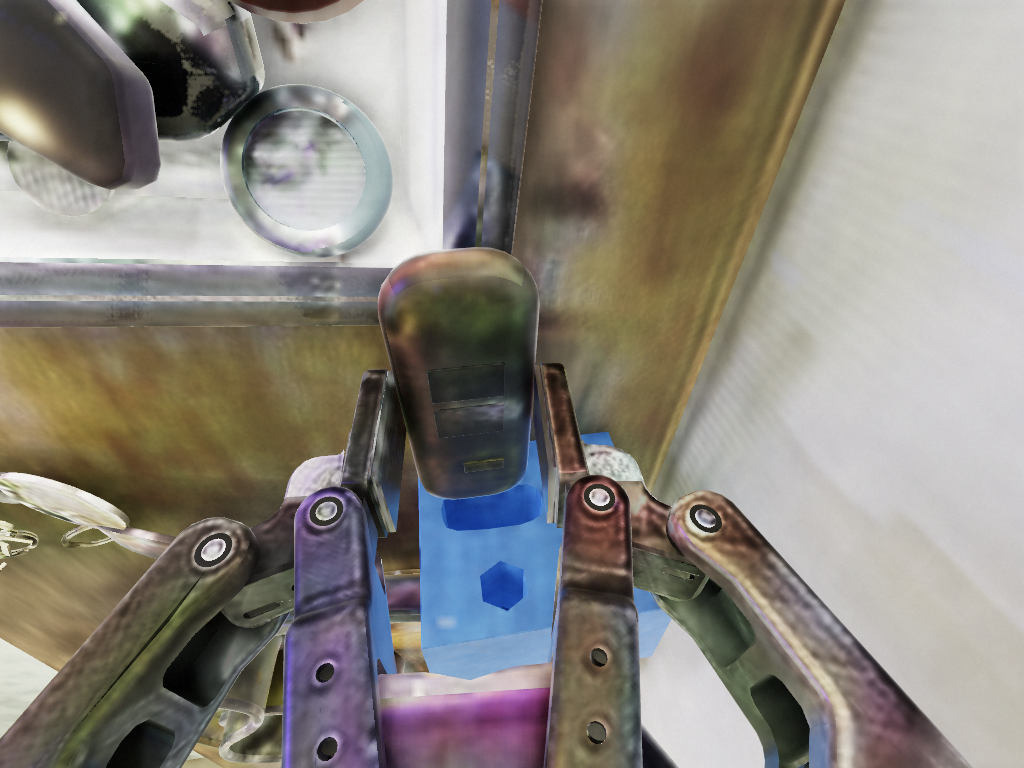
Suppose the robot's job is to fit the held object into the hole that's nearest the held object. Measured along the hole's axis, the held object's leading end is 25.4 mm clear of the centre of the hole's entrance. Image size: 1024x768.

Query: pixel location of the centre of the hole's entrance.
(492, 507)

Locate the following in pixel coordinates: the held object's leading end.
(475, 486)

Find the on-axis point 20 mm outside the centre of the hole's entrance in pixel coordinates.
(490, 477)

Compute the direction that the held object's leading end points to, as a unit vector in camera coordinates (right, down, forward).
[-0.01, 0.66, 0.75]

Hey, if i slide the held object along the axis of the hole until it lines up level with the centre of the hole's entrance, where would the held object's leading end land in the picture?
(478, 525)

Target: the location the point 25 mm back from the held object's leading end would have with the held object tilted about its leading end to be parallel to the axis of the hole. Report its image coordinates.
(470, 439)

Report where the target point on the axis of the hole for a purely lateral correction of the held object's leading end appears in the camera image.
(490, 468)

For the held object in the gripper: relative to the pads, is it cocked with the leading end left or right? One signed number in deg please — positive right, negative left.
0

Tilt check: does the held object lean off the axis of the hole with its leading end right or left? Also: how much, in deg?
0 degrees

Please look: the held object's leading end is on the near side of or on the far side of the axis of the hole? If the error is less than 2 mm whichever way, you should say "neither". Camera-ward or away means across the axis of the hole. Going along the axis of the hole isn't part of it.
near side

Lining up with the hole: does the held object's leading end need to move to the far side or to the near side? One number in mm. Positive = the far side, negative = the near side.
7.3

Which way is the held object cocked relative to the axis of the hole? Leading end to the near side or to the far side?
far side

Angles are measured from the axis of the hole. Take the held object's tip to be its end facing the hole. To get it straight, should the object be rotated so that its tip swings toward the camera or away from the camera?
Toward the camera
